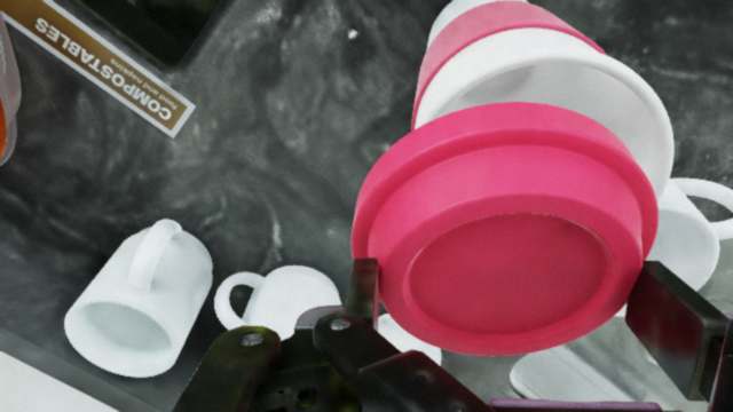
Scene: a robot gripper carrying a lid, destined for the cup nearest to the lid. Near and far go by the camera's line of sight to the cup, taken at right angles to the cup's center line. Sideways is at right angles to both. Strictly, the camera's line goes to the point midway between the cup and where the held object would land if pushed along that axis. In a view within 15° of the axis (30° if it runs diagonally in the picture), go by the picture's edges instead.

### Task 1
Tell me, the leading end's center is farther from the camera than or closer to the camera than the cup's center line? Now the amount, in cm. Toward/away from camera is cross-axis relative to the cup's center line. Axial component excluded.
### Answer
Farther, 0.41 cm
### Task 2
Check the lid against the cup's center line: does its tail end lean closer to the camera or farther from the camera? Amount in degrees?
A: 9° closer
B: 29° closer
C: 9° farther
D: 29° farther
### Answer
C
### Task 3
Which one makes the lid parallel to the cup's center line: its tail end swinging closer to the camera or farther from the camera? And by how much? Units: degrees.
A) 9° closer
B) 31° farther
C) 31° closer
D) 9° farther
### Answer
A
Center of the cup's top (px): (535, 180)
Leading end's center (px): (492, 220)
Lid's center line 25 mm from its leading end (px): (504, 277)
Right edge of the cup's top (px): (675, 140)
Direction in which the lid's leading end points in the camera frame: [0.04, -0.68, 0.74]
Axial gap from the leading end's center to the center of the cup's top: 1.06 cm
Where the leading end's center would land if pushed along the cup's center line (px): (488, 203)
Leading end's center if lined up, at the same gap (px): (541, 196)
